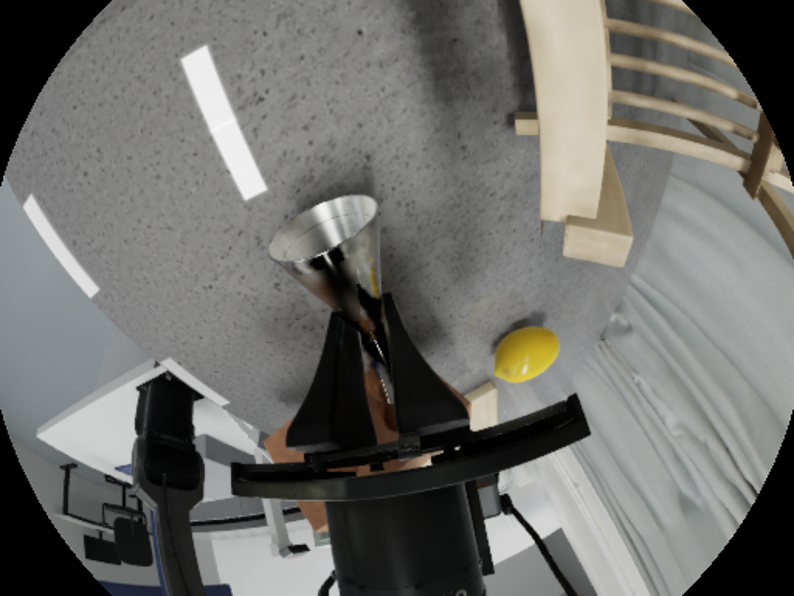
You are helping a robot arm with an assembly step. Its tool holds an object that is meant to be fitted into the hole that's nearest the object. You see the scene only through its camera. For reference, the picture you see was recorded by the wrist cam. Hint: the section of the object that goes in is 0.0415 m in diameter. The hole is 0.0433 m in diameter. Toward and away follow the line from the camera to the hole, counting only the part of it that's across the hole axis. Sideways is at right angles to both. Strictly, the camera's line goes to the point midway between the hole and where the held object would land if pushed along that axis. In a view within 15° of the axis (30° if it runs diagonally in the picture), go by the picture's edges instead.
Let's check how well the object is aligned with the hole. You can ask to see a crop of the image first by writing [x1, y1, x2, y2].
[220, 160, 560, 500]
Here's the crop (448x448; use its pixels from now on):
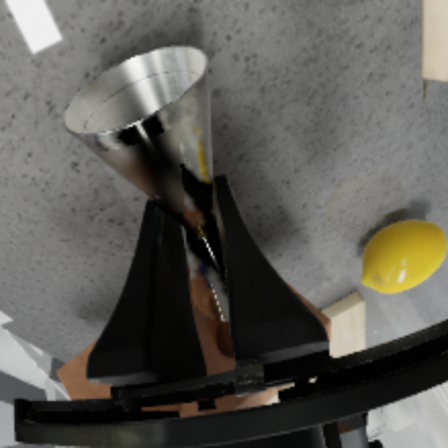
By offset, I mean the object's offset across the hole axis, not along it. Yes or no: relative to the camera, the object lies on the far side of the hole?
Yes
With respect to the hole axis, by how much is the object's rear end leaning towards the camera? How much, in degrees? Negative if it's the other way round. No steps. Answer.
-5
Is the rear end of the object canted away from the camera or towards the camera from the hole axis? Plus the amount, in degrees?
away, 5 degrees
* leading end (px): (232, 283)
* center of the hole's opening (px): (243, 322)
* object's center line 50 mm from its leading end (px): (199, 221)
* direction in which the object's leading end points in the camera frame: [0.26, 0.70, 0.67]
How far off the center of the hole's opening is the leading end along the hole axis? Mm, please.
Hard to tell from this far: roughly 26 to 49 mm. A closer look would help.
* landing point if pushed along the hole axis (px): (245, 308)
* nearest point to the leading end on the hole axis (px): (229, 300)
